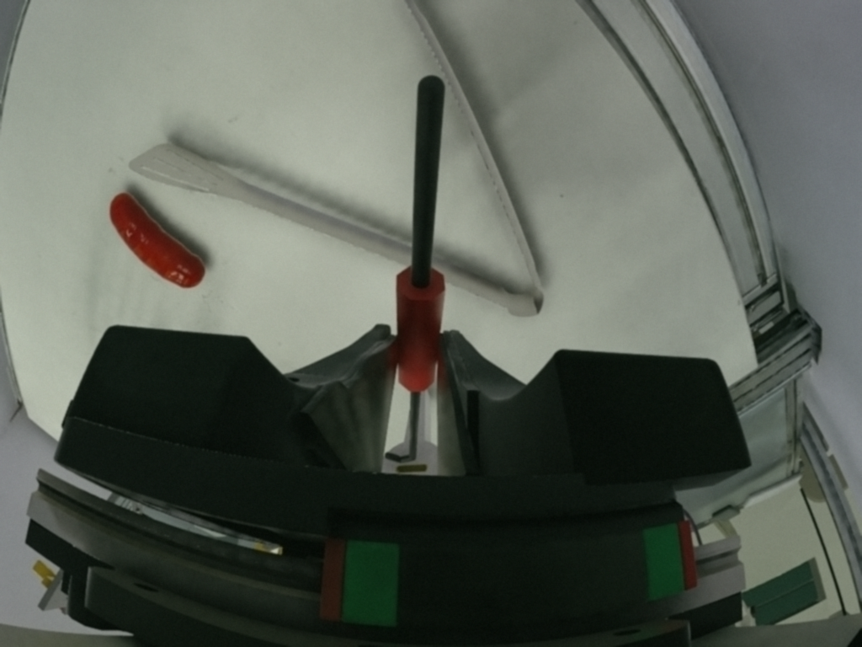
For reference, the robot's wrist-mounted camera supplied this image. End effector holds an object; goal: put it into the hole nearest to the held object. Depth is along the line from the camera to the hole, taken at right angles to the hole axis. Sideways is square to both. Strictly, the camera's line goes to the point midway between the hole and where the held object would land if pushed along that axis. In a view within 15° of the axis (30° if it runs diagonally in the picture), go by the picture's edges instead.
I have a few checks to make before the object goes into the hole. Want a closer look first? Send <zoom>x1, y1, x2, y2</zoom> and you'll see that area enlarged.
<zoom>320, 350, 450, 480</zoom>
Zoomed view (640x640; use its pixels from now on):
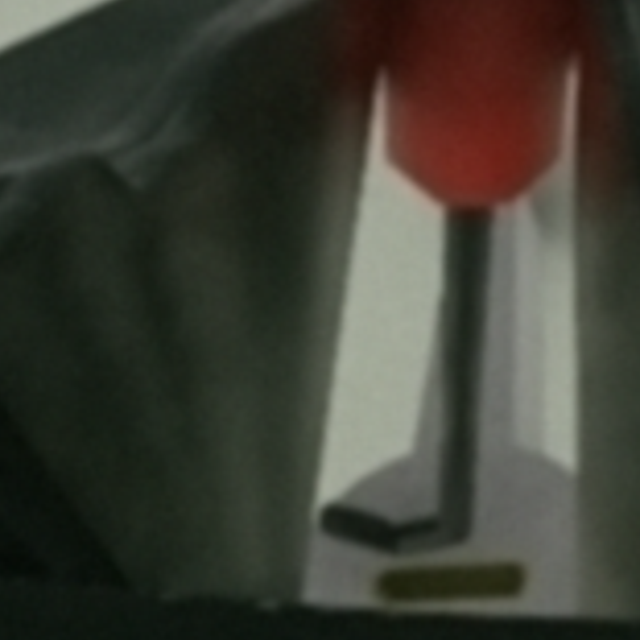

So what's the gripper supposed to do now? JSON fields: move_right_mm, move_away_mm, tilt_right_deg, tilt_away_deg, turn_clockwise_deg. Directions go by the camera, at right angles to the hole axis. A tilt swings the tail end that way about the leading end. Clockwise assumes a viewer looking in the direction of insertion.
{"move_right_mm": 3.5, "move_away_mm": 0.4, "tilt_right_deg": -8, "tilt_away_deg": 18, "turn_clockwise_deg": 5}

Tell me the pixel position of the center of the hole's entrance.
x=448, y=583

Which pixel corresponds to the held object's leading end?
x=398, y=545

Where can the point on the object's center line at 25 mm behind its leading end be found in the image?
x=395, y=484

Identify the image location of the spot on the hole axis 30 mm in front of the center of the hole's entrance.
x=389, y=476

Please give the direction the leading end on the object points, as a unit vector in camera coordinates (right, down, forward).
[-0.06, 0.62, 0.78]

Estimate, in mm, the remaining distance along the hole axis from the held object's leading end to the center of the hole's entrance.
15.3 mm

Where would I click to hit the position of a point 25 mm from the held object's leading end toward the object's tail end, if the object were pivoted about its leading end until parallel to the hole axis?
x=343, y=449

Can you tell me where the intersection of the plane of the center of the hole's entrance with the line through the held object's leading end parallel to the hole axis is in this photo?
x=428, y=596
